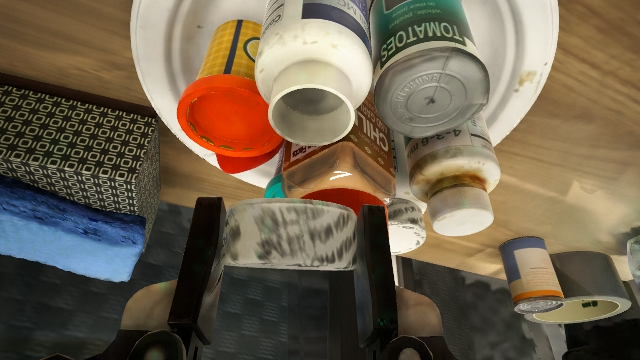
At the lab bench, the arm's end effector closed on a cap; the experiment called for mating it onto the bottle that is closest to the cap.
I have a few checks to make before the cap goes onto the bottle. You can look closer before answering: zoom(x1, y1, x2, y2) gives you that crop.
zoom(160, 50, 470, 360)
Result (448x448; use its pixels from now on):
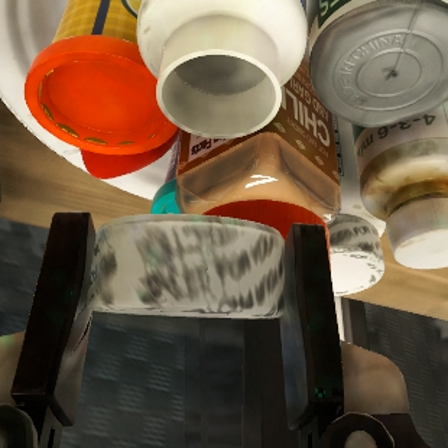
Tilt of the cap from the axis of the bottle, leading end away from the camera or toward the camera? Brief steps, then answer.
If it were straight, the cap would be seen about 60° from end-on
It's seen about 80° from end-on
Its rear end leans 80 - 60 = 20° away from the camera, so its leading end points toward the camera
Final answer: Toward
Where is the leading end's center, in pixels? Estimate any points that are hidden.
[192, 230]
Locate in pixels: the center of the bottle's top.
[218, 98]
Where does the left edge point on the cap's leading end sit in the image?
[100, 225]
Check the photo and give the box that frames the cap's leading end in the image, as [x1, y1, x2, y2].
[99, 210, 283, 245]
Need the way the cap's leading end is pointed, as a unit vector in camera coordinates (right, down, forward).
[0.04, -0.97, 0.26]
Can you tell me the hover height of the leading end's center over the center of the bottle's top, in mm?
38.1 mm
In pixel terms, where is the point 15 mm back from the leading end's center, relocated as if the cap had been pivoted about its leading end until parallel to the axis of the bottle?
[187, 297]
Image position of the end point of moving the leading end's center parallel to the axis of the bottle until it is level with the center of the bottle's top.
[202, 98]
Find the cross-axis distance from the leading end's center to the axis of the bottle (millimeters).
4.2 mm
